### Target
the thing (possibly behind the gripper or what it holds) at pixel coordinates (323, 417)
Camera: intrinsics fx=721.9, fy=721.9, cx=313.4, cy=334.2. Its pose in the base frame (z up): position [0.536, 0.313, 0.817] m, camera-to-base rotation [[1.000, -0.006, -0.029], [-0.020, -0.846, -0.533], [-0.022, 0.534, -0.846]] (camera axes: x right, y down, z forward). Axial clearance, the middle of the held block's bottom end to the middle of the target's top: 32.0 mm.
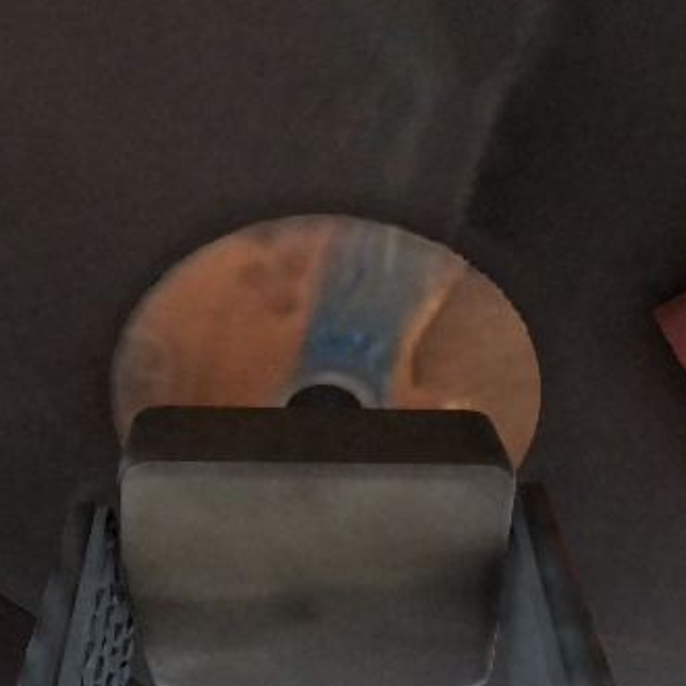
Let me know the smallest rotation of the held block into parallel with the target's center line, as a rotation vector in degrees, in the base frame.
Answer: [-1, -2, 0]

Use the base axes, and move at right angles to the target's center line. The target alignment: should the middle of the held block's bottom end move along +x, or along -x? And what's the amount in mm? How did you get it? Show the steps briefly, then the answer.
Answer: Move right ≈ 1.6 mm, along [1.00, -0.03, 0.00]
Move to the far side ≈ -0.3 mm, along [-0.03, -1.00, 0.00]
x: 1.6 × 1.0 + -0.3 × -0.03 = 1.6 mm
So: +x, 1.6 mm

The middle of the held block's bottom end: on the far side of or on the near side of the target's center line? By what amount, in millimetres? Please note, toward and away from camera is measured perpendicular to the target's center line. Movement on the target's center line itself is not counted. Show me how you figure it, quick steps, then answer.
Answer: Leading end at [312, 532], target at [323, 417]
Gap along the axis ≈ 32.0 mm
Pushed straight on, it lands at [315, 418]
Its miss has a component of 1.3 px to the far side
Scale that way ≈ 3.66 px/mm
Offset = 1.3 / 3.66 = 0.4 mm
So: Far side, 0.4 mm

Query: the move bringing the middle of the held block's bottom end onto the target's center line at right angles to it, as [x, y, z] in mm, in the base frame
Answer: [1.6, 0.3, 0.0]

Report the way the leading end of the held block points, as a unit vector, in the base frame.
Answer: [-0.03, 0.02, -1.00]

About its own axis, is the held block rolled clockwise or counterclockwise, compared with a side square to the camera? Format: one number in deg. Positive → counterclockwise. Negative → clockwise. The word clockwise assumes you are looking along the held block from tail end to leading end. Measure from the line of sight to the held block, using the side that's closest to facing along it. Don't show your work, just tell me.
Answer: 1
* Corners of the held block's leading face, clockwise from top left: [104, 406], [513, 399], [473, 630], [156, 635]
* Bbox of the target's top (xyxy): [109, 219, 540, 561]
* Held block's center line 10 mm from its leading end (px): [312, 579]
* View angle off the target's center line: 39°
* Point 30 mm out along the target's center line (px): [321, 522]
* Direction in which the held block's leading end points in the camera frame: [-0.01, -0.55, 0.83]
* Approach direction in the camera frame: [0.02, -0.53, 0.85]
